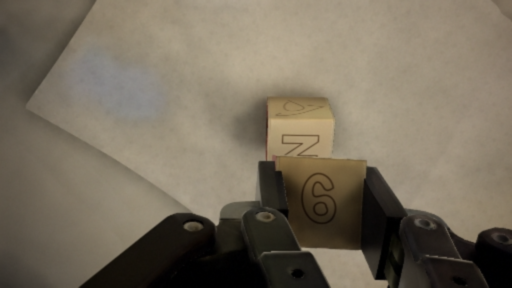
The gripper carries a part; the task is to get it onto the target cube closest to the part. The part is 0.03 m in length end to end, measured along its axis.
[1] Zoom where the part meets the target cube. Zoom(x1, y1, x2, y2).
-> zoom(200, 28, 460, 288)
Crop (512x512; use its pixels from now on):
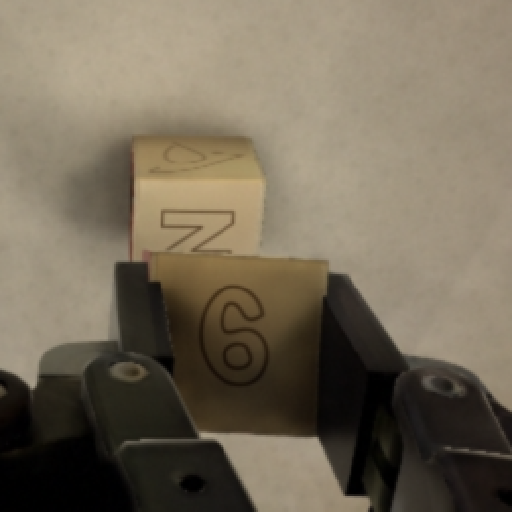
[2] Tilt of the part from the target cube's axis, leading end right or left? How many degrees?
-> 5.9° left
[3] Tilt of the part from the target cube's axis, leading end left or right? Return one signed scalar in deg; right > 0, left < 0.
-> -5.9
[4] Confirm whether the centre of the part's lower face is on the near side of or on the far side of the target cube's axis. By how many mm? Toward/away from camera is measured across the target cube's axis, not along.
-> 2.4 mm to the far side
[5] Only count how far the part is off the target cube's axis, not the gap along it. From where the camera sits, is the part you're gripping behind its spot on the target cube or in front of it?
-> Behind
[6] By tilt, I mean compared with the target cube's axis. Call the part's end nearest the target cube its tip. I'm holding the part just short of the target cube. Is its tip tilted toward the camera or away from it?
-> Away from the camera.
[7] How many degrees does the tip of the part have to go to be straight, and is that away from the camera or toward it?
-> 25.4°, toward the camera
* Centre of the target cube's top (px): (196, 239)
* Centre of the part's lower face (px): (213, 328)
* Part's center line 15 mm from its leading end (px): (223, 336)
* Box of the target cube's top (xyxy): [130, 177, 267, 297]
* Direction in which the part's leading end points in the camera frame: [-0.01, 0.01, 1.00]
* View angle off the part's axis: 8.7°
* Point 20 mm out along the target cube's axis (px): (203, 281)
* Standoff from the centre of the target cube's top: 35.2 mm
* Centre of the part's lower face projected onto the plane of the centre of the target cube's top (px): (199, 248)
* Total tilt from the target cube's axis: 26.0°
